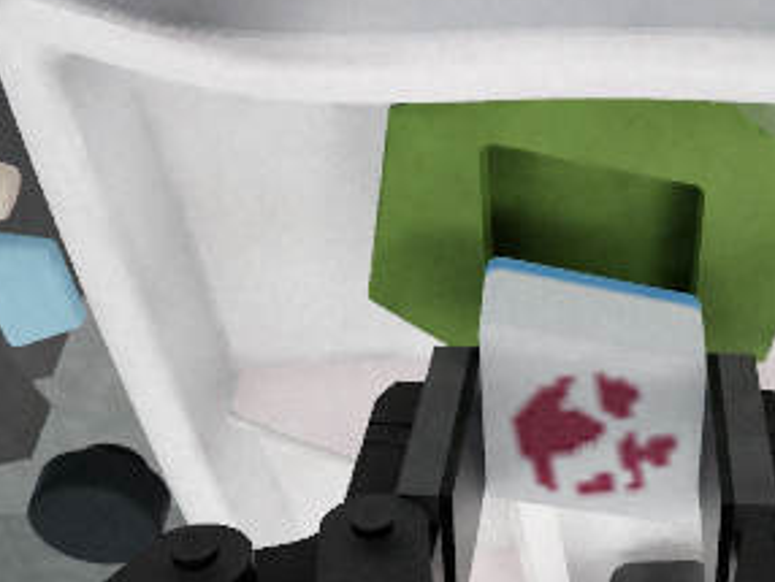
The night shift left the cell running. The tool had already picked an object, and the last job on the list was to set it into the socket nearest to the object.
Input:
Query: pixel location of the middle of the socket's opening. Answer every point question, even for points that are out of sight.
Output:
(592, 248)
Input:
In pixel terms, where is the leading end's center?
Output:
(593, 353)
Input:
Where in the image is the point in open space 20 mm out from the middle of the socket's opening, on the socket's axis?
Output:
(588, 345)
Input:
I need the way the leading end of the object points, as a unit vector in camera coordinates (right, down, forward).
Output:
[0.00, -0.62, 0.79]
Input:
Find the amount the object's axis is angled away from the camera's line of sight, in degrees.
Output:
37
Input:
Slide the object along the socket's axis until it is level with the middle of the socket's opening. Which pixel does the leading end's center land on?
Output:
(595, 296)
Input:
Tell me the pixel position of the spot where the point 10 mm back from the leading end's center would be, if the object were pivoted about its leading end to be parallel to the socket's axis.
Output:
(591, 403)
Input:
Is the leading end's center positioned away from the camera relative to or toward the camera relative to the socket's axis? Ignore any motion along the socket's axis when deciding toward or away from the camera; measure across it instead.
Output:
Away
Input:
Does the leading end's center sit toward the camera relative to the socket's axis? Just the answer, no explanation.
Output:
No
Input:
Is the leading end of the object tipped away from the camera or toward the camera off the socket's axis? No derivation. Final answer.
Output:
Away
